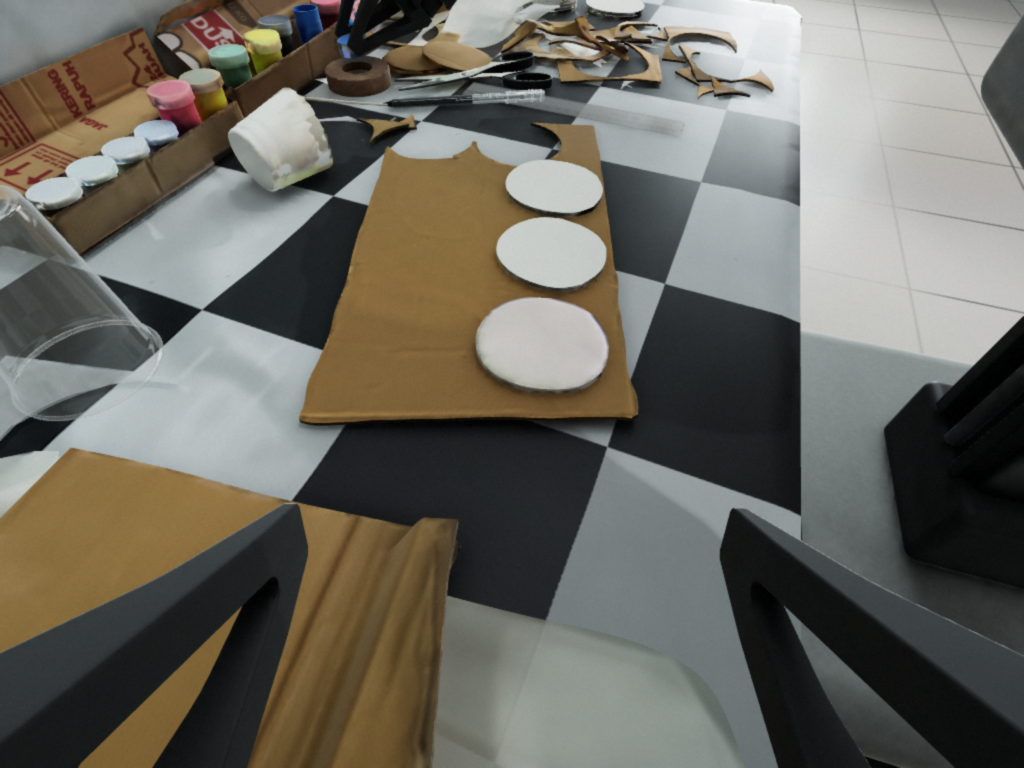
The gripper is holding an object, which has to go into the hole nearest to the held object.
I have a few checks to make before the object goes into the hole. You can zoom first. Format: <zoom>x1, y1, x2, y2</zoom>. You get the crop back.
<zoom>300, 20, 400, 120</zoom>
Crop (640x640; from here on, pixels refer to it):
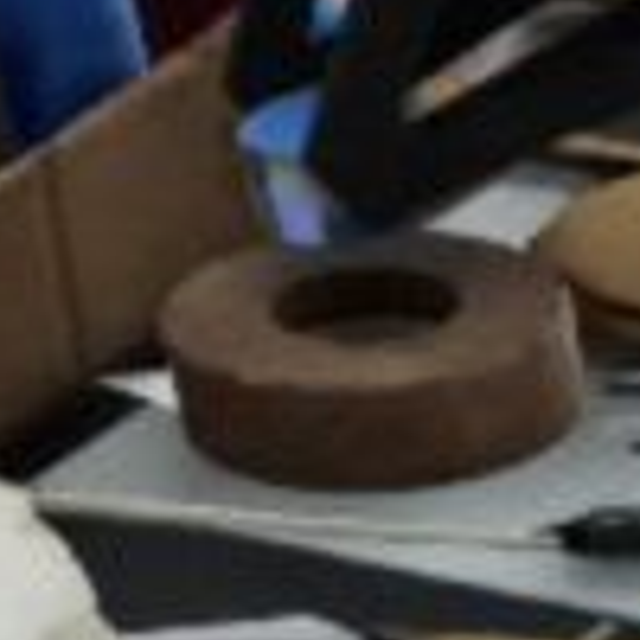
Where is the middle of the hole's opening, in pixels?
[365, 304]
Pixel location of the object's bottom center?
[352, 204]
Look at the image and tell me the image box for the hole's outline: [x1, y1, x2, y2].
[267, 267, 462, 343]
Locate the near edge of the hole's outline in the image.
[372, 342]
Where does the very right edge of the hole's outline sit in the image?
[462, 297]
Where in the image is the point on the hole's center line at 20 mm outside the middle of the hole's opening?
[339, 158]
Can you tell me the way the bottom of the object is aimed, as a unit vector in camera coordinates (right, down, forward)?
[0.07, 0.60, 0.80]
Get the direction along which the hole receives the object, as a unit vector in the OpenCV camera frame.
[-0.02, 0.64, 0.77]
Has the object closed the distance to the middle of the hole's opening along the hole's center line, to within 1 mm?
No
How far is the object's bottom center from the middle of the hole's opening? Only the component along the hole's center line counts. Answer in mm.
8 mm
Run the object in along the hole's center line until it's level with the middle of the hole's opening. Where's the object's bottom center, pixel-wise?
[362, 261]
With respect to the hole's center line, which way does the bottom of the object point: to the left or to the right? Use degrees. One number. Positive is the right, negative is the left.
5.7
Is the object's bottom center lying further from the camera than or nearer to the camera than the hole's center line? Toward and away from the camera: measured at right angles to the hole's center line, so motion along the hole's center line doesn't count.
Further
